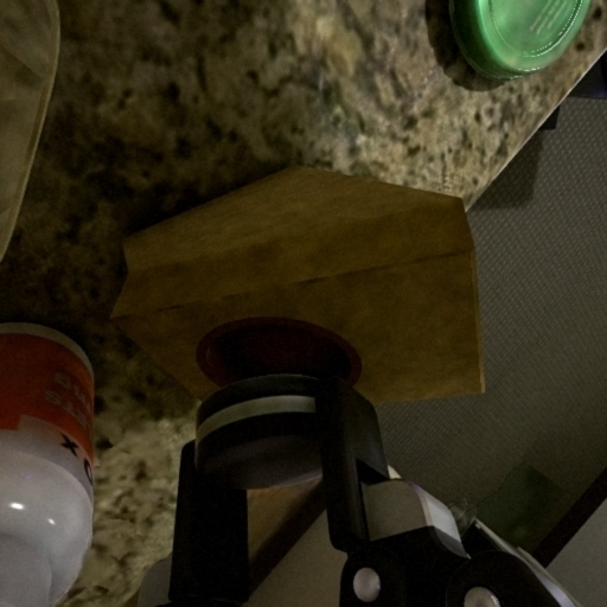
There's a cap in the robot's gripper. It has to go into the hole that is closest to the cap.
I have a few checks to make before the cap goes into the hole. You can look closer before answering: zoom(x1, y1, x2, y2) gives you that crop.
zoom(120, 270, 380, 530)
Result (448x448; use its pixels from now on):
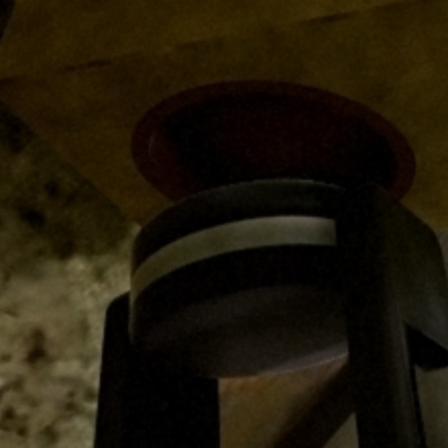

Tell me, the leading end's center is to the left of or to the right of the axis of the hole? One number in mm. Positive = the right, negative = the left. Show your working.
Leading end at (258, 243), hole at (273, 167)
Gap along the axis ≈ 12.9 mm
Pushed straight in, it lands at (267, 172)
Its miss has a component of 5.4 px to the left
Scale that way ≈ 5.85 px/mm
Offset = 5.4 / 5.85 = 0.9 mm
Answer: -0.9

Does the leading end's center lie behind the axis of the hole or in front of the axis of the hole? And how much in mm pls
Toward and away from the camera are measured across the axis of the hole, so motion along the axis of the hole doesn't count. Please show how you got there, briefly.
Leading end at (258, 243), hole at (273, 167)
Gap along the axis ≈ 12.9 mm
Pushed straight in, it lands at (267, 172)
Its miss has a component of 6.3 px away from the viewer
Scale that way ≈ 3.01 px/mm
Offset = 6.3 / 3.01 = 2.1 mm
Answer: 2.1 mm behind

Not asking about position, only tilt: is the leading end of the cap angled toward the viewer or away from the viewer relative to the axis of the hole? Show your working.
Leading end at (258, 243)
10 mm back along its center line: (265, 303)
If it were straight, that would be at (251, 304)
The difference has a component of 0.7 px toward the viewer
At about 2.46 px/mm, that's 0.7 / 2.46 = 0.3 mm
Its rear end leans asin(0.3 / 10) = 2° that way, so its leading end points away from the viewer
Answer: Away

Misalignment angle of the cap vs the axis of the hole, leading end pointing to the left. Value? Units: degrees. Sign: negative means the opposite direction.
12

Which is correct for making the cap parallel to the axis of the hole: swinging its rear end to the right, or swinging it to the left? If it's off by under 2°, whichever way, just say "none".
Left

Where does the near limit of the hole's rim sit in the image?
(282, 94)

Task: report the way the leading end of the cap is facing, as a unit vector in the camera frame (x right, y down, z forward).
[-0.14, -0.76, 0.63]
